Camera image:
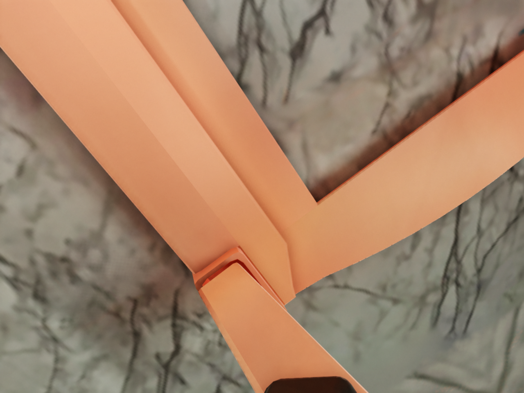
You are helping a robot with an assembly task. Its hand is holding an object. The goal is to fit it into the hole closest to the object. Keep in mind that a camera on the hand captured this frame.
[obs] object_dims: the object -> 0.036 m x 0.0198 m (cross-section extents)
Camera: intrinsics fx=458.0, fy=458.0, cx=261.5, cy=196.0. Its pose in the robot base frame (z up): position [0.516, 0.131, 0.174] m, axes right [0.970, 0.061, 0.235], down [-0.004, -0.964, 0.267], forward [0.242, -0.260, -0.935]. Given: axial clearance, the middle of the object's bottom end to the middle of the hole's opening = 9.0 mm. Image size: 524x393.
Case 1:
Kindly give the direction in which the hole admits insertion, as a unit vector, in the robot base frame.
[0.00, 0.00, -1.00]

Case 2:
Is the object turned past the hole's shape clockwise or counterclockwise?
clockwise

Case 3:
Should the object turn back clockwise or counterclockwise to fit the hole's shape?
counterclockwise

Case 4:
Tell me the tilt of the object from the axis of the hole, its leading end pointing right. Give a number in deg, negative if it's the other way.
-7

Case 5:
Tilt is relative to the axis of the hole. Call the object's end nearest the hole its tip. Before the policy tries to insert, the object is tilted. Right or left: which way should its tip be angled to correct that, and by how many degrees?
Right, 7 degrees

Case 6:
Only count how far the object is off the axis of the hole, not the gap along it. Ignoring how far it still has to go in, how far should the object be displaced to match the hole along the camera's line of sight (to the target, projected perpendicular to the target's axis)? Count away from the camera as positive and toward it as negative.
+2 mm

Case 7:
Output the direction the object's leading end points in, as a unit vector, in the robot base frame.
[-0.08, -0.13, -0.99]

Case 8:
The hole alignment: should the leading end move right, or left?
Right

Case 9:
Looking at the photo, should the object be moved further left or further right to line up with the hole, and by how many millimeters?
Further right, 2 mm

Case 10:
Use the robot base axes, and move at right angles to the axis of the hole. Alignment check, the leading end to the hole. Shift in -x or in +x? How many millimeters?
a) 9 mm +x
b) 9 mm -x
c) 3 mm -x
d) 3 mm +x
d
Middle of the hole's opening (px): [243, 300]
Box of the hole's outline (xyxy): [198, 255, 285, 342]
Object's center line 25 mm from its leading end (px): [260, 334]
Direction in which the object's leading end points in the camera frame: [-0.32, -0.14, 0.94]
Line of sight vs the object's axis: 27°
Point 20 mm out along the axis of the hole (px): [253, 325]
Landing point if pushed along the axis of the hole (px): [237, 298]
